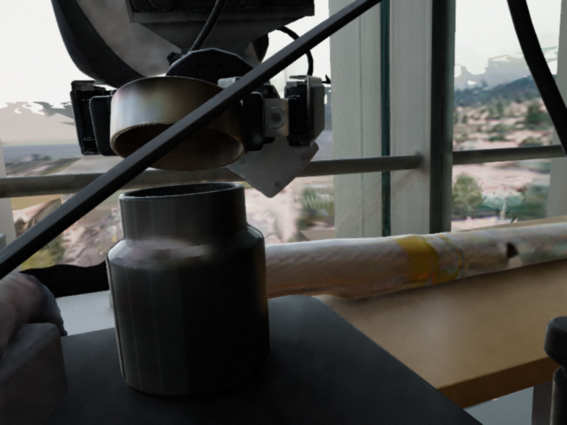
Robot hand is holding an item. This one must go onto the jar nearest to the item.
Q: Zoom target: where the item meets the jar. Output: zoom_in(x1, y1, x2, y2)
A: zoom_in(70, 20, 290, 240)
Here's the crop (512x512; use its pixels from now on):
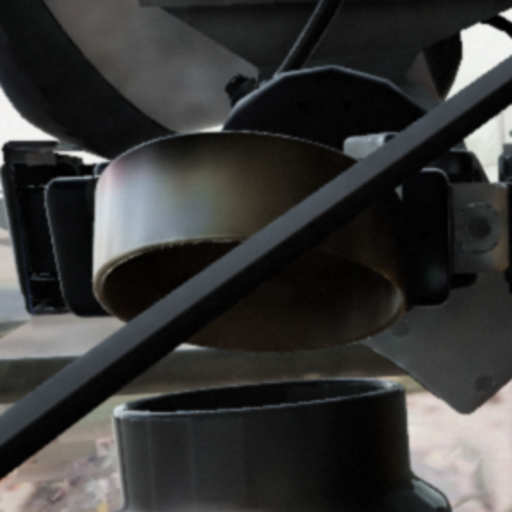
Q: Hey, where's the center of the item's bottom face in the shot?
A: [259, 305]
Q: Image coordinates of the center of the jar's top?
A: [264, 391]
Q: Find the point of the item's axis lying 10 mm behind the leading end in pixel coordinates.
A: [258, 247]
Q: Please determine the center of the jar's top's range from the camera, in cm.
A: 15.7 cm
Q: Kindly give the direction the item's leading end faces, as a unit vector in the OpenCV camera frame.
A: [0.07, 0.97, -0.22]
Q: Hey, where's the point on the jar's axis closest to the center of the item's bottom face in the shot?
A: [257, 305]
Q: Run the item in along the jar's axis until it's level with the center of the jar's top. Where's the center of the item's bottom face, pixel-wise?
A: [266, 391]
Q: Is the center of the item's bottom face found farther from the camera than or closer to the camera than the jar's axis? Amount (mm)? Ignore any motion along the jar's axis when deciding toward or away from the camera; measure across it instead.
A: Can't tell exactly from this view: probably between 3.0 mm closer and 10.0 mm farther. A closer look or another angle would help.
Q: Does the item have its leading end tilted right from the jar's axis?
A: No
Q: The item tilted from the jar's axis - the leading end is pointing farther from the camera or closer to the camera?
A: Closer
